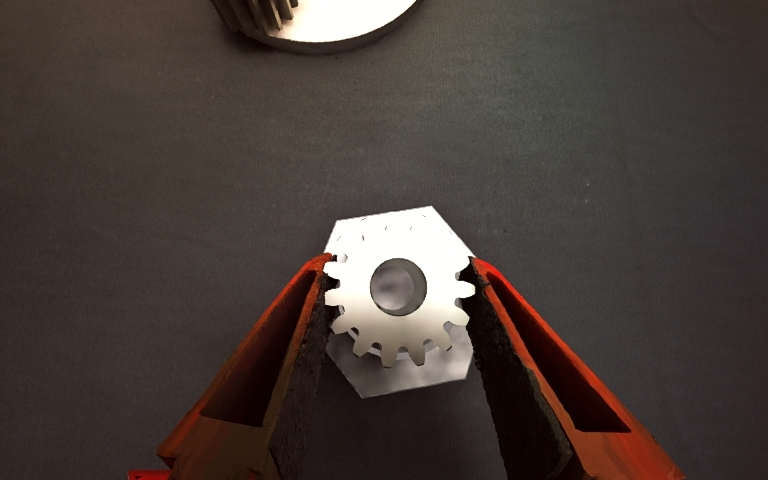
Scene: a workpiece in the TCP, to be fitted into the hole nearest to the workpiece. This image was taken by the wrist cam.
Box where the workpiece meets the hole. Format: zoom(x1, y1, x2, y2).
zoom(290, 220, 520, 450)
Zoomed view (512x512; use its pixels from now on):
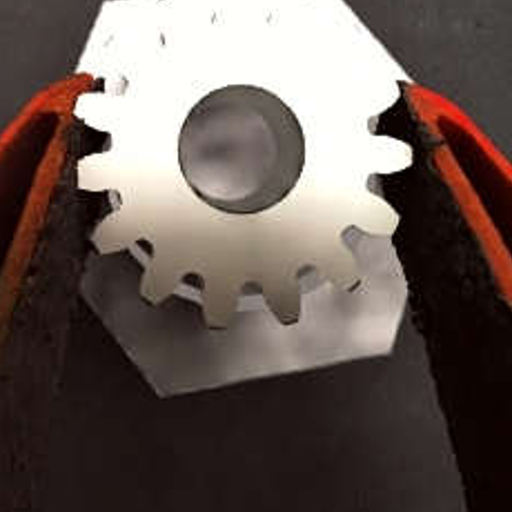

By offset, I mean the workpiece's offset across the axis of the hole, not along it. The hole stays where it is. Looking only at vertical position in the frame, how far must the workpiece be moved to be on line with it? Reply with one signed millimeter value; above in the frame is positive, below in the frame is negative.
-3.3 mm

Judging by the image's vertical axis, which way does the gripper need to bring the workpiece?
Down

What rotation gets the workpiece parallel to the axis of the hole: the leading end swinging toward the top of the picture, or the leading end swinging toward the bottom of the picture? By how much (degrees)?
up, 0.4 degrees
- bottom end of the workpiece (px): (227,150)
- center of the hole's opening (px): (242,171)
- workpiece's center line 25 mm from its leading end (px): (241,148)
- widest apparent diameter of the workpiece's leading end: 270 px
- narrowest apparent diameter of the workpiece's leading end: 265 px
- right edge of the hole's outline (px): (375,171)
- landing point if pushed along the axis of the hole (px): (226,150)
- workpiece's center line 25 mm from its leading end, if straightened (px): (238,149)
